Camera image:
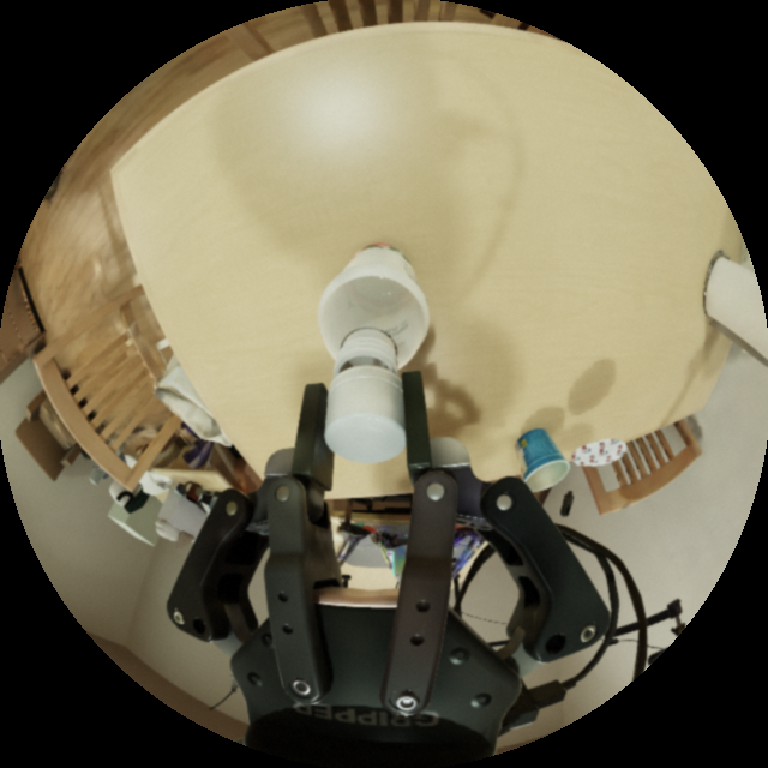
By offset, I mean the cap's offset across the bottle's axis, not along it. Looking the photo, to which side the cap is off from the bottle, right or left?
Right

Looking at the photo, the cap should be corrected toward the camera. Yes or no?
Yes

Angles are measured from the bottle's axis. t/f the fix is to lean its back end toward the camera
true

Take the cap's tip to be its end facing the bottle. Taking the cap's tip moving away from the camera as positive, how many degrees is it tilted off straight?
-6°

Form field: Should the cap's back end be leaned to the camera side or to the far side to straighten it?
The back end should be leaned 6° to the camera side.
